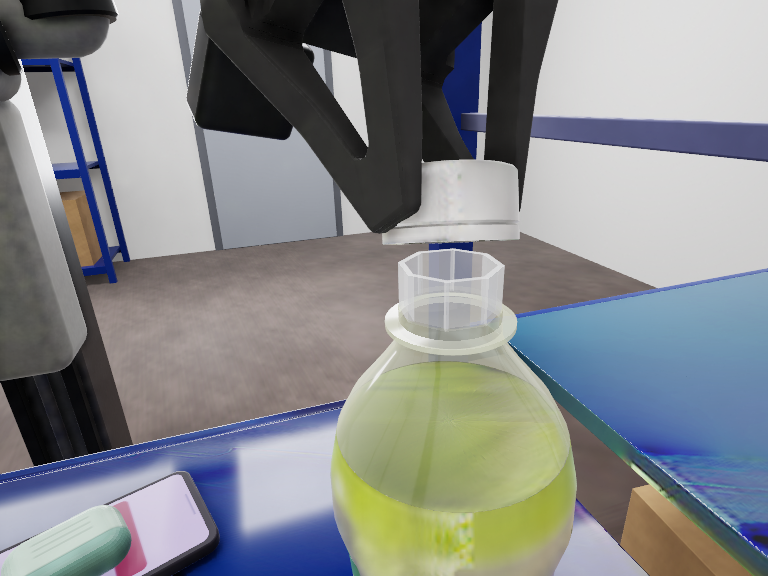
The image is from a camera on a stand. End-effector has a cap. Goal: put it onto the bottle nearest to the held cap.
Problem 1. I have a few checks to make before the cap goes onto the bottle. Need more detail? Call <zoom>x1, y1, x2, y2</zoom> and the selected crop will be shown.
<zoom>350, 120, 550, 320</zoom>
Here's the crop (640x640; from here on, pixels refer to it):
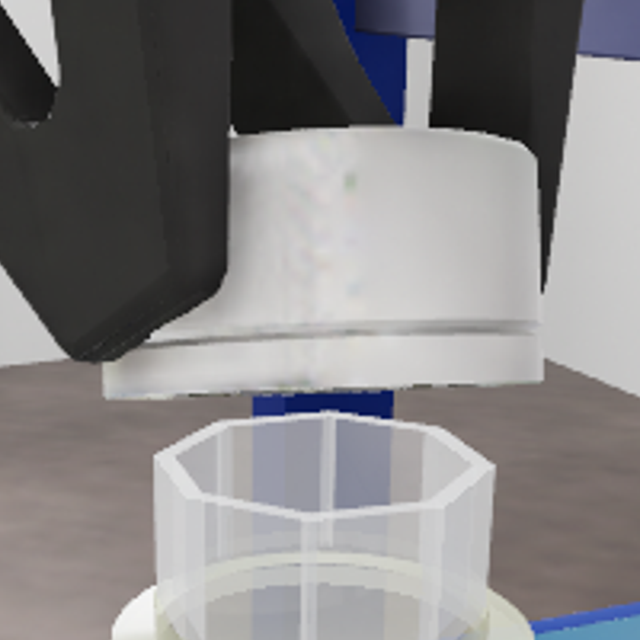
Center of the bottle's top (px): (322, 460)
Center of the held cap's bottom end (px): (319, 390)
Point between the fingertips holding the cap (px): (321, 338)
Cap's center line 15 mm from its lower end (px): (314, 178)
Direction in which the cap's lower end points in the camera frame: [0.04, 1.00, 0.08]
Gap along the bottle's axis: 5.4 mm
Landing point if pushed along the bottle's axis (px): (317, 461)
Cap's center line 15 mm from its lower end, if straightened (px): (323, 178)
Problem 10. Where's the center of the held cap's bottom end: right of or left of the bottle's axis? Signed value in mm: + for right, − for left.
-0.3
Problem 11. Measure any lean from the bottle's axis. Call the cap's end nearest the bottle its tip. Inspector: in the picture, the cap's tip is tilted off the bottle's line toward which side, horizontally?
Right
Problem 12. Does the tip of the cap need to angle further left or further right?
Further left
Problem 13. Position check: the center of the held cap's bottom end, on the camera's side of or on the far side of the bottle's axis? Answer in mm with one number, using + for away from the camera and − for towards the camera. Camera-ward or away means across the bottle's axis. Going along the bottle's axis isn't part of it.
-0.3
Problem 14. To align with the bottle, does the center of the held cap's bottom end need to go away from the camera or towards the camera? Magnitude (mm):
Away, 0.3 mm
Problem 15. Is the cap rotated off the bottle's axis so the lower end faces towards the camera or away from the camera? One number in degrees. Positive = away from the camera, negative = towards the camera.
-17
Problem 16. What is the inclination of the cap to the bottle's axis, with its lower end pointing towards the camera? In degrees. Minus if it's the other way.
+17
